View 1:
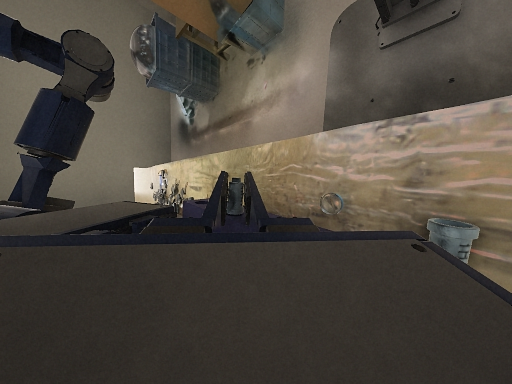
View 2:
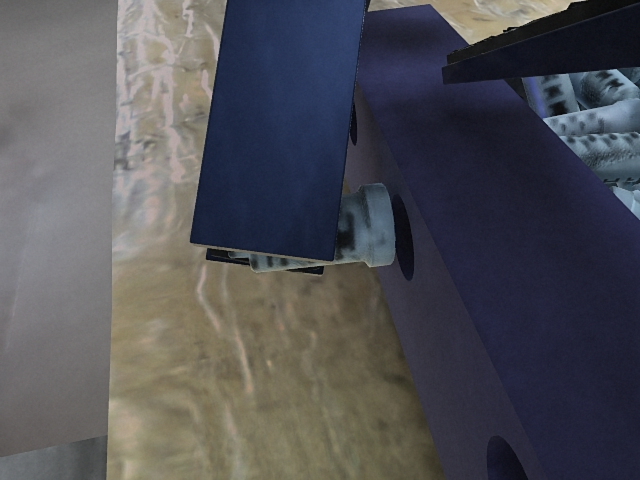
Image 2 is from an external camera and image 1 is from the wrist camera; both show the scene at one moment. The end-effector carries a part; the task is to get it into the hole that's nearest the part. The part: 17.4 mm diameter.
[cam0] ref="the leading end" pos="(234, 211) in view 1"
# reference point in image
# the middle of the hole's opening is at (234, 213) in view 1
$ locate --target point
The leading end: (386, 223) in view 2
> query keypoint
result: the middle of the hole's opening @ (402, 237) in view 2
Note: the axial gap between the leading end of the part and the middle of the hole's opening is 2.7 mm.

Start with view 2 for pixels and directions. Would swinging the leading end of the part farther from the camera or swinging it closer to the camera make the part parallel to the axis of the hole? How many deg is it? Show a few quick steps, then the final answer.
If it were straight, the part would be seen about 79° from end-on
It's seen about 80° from end-on
Its rear end leans 80 - 79 = 1° farther from the camera, so its leading end points closer to the camera
So: farther, 1 degree

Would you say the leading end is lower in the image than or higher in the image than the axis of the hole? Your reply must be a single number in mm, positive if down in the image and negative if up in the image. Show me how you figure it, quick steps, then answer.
Leading end at (386, 223), hole at (402, 237)
Gap along the axis ≈ 2.7 mm
Pushed straight in, it lands at (399, 221)
Its miss has a component of 15.8 px up in the image
Scale that way ≈ 4.71 px/mm
Offset = 15.8 / 4.71 = 3.4 mm
So: -3.4

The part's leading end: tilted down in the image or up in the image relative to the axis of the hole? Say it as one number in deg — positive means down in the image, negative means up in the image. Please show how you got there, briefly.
Leading end at (386, 223)
10 mm back along its center line: (340, 229)
If it were straight, that would be at (340, 230)
The difference has a component of 1.5 px up in the image
At about 4.73 px/mm, that's 1.5 / 4.73 = 0.3 mm
Its rear end leans asin(0.3 / 10) = 2° that way, so its leading end points down in the image
So: 2

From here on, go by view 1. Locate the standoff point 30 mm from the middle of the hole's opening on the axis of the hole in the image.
(236, 183)

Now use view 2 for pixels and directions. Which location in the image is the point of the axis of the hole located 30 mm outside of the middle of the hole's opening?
(261, 258)

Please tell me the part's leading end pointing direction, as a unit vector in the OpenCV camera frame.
[0.99, -0.12, 0.06]

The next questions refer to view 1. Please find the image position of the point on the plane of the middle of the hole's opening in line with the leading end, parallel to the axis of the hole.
(234, 214)
